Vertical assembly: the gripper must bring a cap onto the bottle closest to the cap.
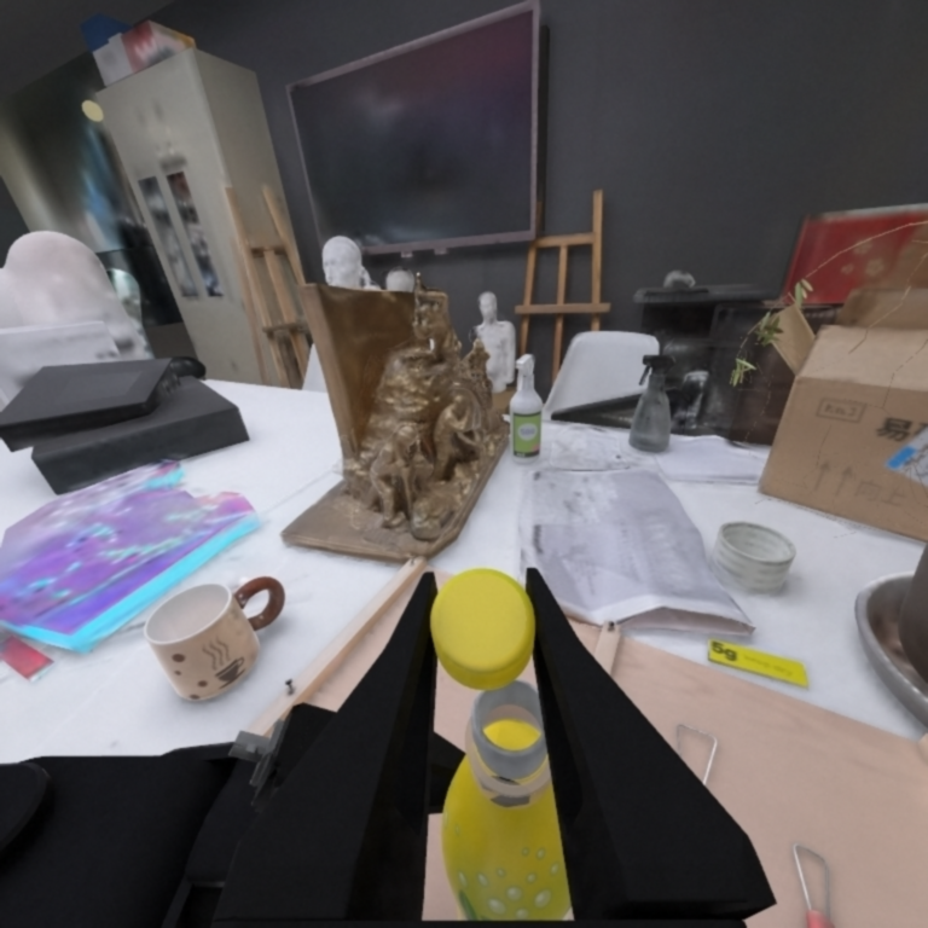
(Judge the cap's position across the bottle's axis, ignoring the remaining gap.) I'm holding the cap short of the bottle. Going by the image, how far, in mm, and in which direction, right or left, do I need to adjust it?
7.6 mm, right
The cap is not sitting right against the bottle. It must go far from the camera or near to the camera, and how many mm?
Near to the camera, by 8.5 mm.
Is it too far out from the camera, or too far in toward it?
Too far out from the camera, 8.5 mm.
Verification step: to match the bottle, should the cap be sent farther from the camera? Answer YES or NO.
NO
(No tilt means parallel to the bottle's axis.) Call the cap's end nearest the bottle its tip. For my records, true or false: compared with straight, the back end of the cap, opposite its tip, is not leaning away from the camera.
True
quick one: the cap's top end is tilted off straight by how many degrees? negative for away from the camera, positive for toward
+21°
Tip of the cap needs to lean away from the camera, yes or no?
No
